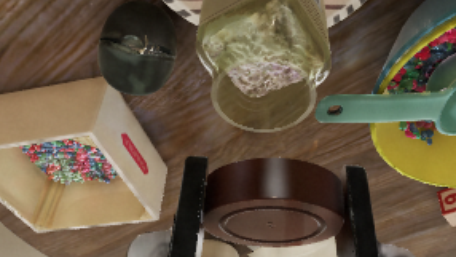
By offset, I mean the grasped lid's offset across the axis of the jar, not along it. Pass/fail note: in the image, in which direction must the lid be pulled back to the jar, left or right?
Left
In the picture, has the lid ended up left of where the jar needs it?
No
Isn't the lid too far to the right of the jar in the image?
Yes
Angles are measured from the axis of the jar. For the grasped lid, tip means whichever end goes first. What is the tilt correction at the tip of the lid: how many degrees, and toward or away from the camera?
11° away from the camera
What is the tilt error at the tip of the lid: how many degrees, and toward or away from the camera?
11° toward the camera
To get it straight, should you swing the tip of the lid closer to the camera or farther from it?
farther
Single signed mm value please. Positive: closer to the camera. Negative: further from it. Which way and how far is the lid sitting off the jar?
-4.0
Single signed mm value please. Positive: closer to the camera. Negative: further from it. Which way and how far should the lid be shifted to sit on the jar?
4.0
